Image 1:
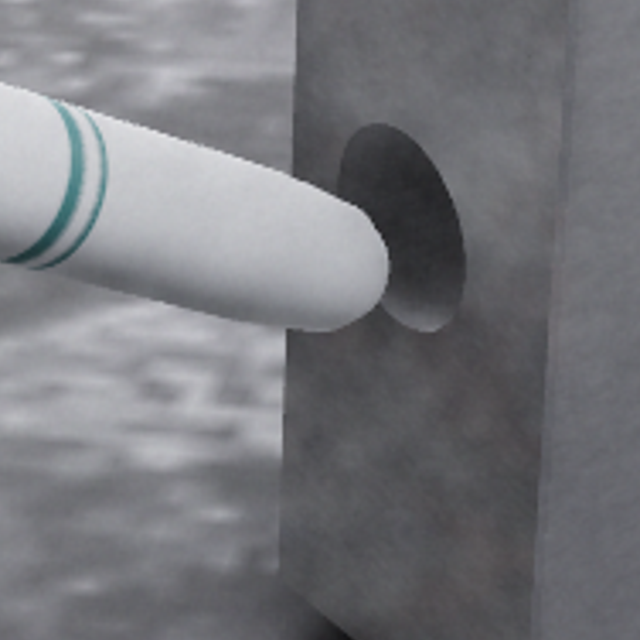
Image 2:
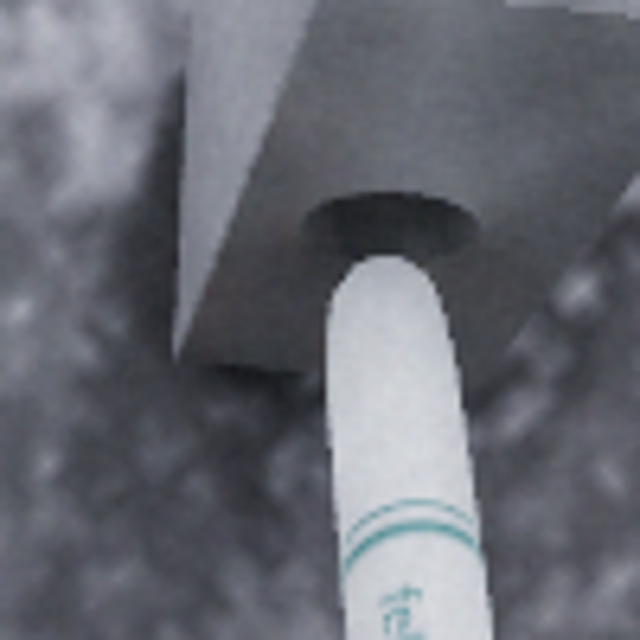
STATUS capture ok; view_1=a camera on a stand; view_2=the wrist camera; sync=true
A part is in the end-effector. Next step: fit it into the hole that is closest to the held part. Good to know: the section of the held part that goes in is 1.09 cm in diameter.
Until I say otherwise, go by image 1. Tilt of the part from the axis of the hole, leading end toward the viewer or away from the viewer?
Away
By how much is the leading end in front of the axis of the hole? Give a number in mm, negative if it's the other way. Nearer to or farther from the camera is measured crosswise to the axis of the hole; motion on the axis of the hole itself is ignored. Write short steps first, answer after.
Image 1: leading end at (360, 276), hole at (400, 227)
Image 2: leading end at (381, 282), hole at (389, 228)
Let g be the gap along the axis, d the offset away from image 1's camera, and s the offset downward in image 1
s ≈ 2.2 mm
In image 1 it looks 3.6 mm out along the axis: 0.85 g + 0.52 d = 3.6
In image 2 it looks -0.5 mm across the axis (right is positive): -0.9 d + 0.43 s = -0.5
Solving: g = 3.3 mm, d = 1.6 mm
So: -1.6
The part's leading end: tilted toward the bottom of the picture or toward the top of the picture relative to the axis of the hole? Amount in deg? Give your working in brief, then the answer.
Leading end at (360, 276)
20 mm back along its center line: (154, 215)
If it were straight, that would be at (113, 358)
The difference has a component of 122.0 px toward the top of the picture
At about 15.28 px/mm, that's 122.0 / 15.28 = 8.0 mm
Its tail end leans asin(8.0 / 20) = 24° that way, so its leading end points toward the bottom of the picture
So: 24° down
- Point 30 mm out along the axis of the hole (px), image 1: (27, 351)
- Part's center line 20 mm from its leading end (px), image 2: (400, 459)
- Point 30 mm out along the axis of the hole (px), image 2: (369, 604)
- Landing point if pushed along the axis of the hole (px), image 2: (383, 241)
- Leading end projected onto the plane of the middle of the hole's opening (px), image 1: (399, 262)
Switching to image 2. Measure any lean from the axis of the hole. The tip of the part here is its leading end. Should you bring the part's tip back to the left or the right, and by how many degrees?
The right, 7°
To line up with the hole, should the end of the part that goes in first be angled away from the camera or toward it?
toward
